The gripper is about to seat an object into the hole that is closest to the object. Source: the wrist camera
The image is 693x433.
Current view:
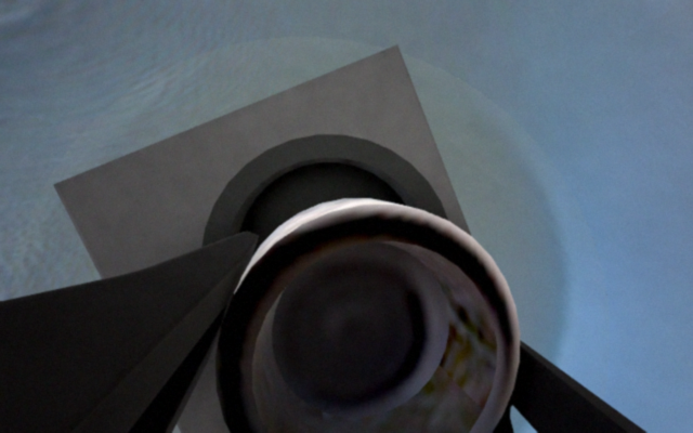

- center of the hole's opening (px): [331, 262]
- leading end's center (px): [357, 317]
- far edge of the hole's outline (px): [355, 359]
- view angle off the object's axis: 23°
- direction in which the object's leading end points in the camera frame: [-0.15, -0.06, 0.99]

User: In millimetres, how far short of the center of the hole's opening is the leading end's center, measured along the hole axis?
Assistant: Can't tell exactly from nearly end-on: about 7 to 18 mm. A side view would settle it.
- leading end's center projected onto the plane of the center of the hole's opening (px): [351, 298]
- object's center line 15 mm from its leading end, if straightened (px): [366, 348]

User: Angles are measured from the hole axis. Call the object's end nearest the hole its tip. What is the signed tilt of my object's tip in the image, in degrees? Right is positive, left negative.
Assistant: -4°

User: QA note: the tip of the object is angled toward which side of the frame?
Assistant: Left

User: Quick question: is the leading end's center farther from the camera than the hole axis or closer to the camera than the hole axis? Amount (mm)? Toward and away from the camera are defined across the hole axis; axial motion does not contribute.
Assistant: 11.0 mm farther

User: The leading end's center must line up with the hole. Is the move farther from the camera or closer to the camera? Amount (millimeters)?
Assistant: 11.0 mm closer
